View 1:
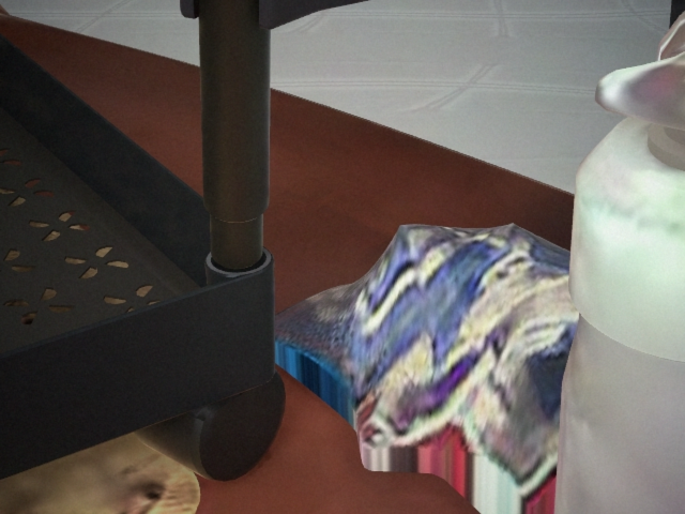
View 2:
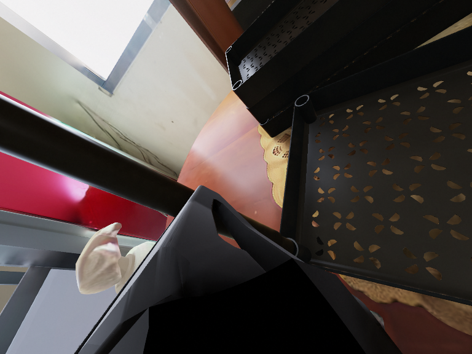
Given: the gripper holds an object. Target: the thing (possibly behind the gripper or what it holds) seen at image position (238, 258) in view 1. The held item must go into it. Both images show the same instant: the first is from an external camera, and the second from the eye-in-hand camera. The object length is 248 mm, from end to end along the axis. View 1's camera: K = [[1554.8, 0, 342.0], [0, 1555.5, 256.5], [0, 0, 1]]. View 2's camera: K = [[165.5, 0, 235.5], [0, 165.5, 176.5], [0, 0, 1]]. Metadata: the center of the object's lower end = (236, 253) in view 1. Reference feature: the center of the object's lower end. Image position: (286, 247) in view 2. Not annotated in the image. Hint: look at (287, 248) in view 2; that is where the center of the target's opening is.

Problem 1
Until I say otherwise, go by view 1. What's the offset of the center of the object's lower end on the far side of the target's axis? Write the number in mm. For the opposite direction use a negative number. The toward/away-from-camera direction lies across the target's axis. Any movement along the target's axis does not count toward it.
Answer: -0.2

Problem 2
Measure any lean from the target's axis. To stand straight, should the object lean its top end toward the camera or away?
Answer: away

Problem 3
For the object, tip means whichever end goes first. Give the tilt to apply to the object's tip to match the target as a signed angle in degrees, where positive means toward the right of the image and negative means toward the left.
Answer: +2°

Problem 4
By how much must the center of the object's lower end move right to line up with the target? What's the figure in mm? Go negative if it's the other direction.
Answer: 0.4

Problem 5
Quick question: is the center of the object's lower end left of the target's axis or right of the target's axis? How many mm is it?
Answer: 0.4 mm left

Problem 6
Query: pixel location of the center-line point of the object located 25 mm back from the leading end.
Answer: (236, 178)

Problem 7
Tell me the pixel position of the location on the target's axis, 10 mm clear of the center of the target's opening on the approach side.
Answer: (236, 225)

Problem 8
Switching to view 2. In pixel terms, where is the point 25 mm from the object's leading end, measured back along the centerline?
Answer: (266, 239)

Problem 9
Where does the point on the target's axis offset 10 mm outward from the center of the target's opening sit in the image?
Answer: (282, 246)

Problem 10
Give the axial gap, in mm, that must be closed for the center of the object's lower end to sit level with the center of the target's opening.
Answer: 1.8 mm

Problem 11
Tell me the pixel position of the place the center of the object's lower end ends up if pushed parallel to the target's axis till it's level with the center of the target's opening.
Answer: (287, 248)

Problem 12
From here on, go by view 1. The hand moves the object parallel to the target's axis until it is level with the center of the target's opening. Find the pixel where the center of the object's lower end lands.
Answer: (237, 259)
